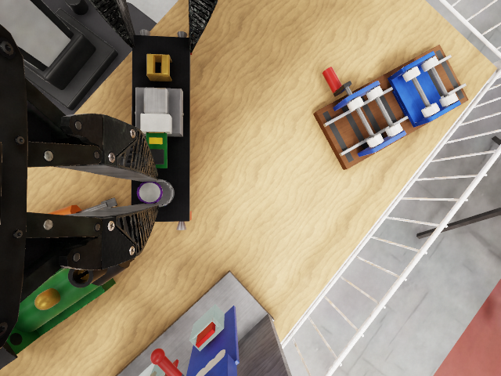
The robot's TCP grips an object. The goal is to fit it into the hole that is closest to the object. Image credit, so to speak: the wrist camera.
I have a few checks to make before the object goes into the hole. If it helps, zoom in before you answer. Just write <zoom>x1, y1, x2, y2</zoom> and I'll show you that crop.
<zoom>100, 140, 200, 240</zoom>
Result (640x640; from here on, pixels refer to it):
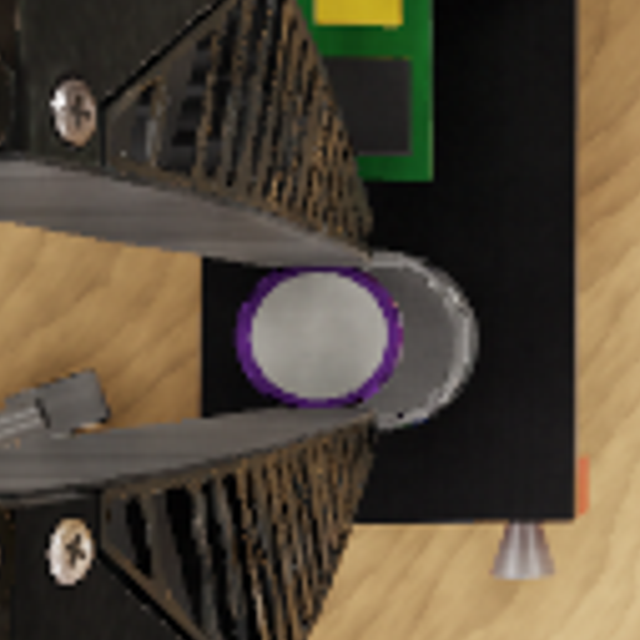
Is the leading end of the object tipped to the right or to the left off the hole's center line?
left
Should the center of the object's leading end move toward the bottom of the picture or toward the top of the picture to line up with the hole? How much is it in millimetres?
down, 0.5 mm
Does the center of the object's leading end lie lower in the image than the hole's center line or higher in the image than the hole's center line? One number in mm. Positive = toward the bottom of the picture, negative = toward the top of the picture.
-0.5
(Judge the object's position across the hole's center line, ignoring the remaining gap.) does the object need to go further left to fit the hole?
no
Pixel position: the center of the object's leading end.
[324, 336]
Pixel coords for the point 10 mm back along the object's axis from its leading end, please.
[319, 335]
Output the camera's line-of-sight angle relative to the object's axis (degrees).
3 degrees
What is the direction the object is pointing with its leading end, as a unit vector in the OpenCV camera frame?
[-0.30, 0.03, 0.95]
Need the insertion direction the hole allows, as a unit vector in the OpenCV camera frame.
[-0.08, 0.01, 1.00]
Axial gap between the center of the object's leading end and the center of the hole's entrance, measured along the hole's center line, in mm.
Hard to tell from nearly end-on: probably 0 to 19 mm. A side view would settle it.
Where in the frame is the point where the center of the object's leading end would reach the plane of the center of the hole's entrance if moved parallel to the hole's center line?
[351, 336]
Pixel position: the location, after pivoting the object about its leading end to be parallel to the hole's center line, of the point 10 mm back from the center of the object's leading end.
[299, 337]
